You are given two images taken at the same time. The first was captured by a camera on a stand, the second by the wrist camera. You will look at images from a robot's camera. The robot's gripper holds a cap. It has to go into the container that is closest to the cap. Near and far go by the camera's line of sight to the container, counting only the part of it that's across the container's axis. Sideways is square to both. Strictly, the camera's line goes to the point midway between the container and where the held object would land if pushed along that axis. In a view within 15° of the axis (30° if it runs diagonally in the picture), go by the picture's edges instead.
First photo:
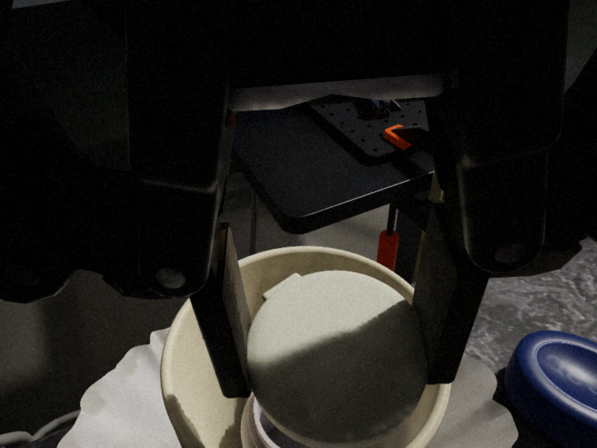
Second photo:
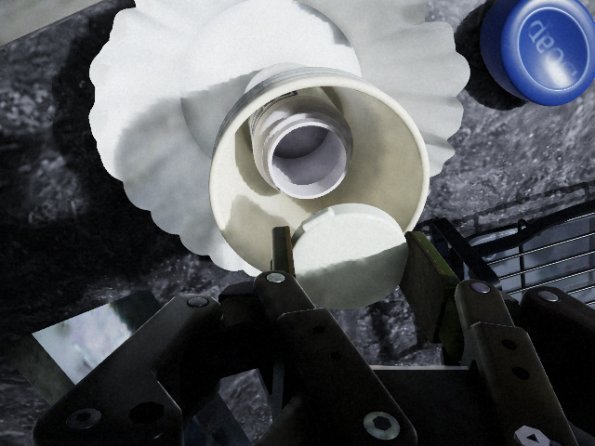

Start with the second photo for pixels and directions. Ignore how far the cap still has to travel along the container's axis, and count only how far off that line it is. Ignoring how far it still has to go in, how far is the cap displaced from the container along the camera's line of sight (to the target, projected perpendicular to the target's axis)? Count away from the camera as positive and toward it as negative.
+18.6 mm
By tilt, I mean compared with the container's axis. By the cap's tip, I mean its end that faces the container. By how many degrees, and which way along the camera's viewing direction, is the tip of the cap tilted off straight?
5.7° toward the camera
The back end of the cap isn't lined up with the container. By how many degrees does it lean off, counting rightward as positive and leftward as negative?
-5.2°
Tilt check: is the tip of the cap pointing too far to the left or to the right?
right
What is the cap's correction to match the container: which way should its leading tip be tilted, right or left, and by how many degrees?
Left, 5.2 degrees
